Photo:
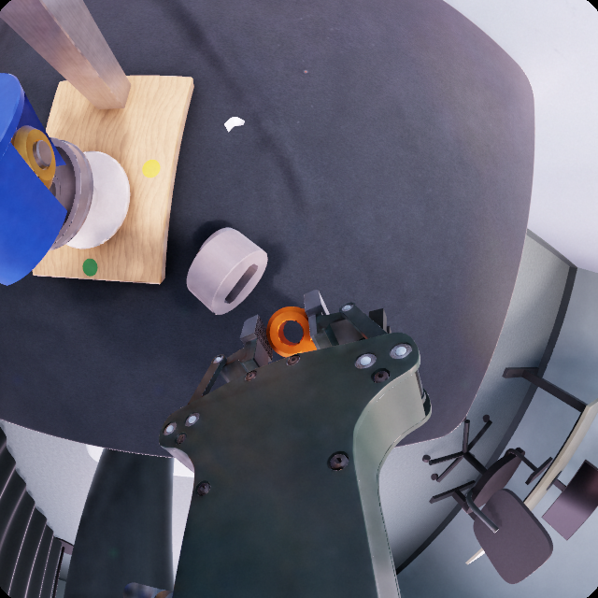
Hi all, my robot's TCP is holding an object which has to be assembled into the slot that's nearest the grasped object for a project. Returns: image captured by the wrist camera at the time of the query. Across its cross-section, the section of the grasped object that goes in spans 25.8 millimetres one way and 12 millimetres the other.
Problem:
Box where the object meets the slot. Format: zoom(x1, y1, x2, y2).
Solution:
zoom(160, 240, 340, 420)
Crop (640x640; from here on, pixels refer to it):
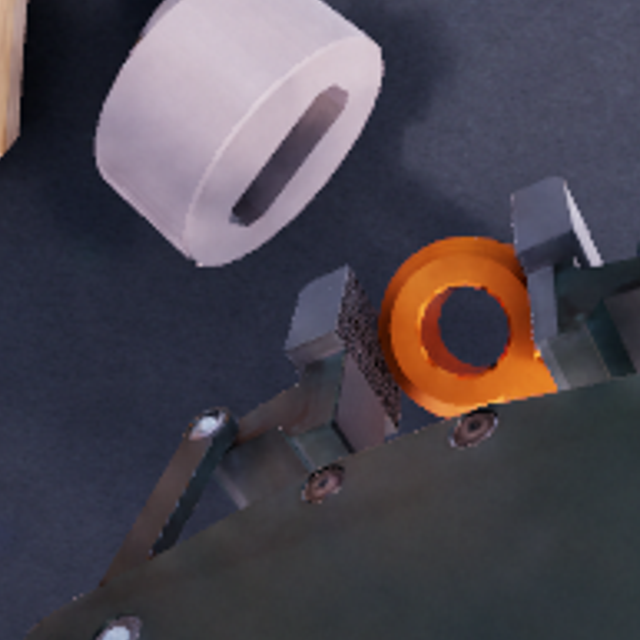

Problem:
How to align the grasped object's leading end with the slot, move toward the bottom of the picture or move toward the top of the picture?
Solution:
Up

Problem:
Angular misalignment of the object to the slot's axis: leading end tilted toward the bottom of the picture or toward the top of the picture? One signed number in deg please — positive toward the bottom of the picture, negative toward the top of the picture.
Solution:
1
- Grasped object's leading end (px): [403, 271]
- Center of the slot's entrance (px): [289, 157]
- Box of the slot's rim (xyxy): [229, 85, 349, 226]
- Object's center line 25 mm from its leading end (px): [537, 379]
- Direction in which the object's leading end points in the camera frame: [-0.78, -0.60, 0.16]
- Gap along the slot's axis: 26.5 mm
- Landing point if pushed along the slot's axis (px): [273, 161]
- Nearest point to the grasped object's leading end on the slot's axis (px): [416, 263]
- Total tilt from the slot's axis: 1°
